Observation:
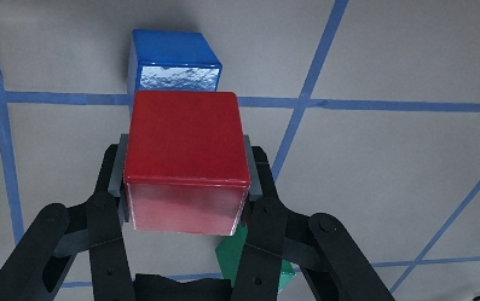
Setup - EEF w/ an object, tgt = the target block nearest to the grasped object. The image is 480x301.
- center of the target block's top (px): (175,100)
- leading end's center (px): (183,120)
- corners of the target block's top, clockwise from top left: (139,61), (223,65), (207,132), (131,132)
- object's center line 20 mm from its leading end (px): (183,152)
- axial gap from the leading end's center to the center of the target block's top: 22.3 mm
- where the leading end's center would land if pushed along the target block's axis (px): (175,97)
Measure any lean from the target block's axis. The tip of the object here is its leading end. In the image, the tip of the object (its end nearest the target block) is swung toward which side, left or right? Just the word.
right
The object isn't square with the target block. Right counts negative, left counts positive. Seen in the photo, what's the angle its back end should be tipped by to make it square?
-14°
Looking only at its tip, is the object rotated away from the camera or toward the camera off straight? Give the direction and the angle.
Toward the camera, 10°
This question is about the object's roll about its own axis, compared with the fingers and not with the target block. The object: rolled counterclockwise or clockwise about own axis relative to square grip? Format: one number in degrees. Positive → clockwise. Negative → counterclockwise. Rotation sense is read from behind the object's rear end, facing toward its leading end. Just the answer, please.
3
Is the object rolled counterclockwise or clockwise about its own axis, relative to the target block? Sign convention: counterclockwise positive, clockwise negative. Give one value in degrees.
9
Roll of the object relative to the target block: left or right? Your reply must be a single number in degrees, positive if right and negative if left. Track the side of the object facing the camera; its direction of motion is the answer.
-9
